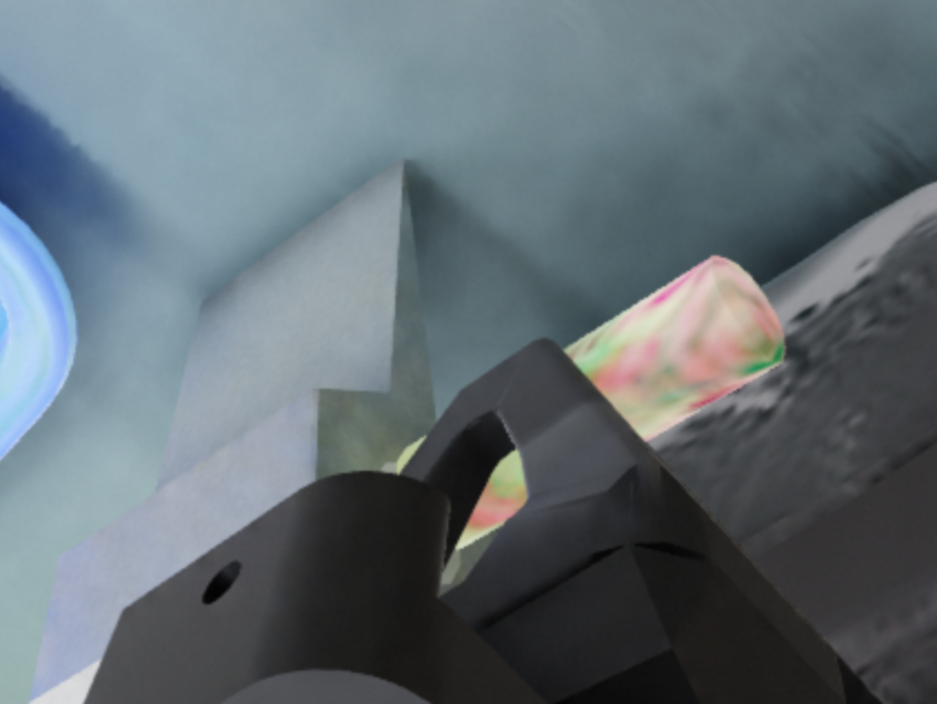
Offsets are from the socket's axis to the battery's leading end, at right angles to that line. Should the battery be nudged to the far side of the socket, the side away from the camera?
No
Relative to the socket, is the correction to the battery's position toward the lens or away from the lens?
Toward the lens
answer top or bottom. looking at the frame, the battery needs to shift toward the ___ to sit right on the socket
bottom
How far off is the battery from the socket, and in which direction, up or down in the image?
1.6 mm up
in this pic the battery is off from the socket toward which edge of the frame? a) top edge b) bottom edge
a
